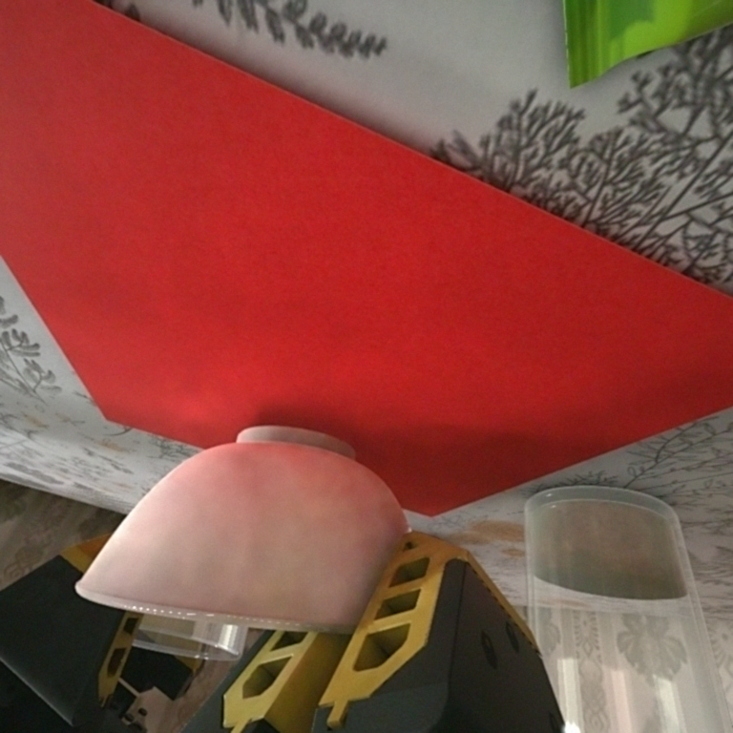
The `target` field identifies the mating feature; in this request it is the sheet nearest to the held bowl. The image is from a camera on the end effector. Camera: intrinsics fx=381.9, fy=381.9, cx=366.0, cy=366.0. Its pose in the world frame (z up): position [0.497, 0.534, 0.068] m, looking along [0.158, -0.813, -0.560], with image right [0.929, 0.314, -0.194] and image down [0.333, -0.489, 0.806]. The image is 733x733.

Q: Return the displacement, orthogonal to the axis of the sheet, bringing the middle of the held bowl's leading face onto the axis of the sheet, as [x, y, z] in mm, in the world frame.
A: [-0.9, 30.7, 0.0]
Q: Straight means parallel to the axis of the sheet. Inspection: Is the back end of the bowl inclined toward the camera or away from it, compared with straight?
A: The back end is inclined 5° away from the camera.
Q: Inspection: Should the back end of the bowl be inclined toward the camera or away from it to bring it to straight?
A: The back end should be inclined 5° toward the camera.
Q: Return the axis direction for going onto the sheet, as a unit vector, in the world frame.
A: [0.00, 0.00, -1.00]
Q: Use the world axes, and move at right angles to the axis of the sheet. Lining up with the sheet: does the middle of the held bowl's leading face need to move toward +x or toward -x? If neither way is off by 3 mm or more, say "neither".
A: neither
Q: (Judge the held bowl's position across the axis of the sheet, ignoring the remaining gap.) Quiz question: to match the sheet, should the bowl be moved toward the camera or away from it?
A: Toward it
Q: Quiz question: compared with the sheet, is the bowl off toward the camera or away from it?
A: Away from it
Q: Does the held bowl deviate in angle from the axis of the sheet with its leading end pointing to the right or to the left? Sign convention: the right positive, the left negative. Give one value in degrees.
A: -7
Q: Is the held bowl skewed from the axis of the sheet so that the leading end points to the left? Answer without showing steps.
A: yes
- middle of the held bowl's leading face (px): (297, 445)
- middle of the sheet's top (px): (314, 403)
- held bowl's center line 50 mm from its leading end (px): (272, 578)
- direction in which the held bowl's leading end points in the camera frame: [0.10, -0.88, 0.47]
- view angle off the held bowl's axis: 75°
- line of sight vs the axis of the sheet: 63°
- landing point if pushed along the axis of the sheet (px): (302, 432)
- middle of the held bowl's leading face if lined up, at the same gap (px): (309, 418)
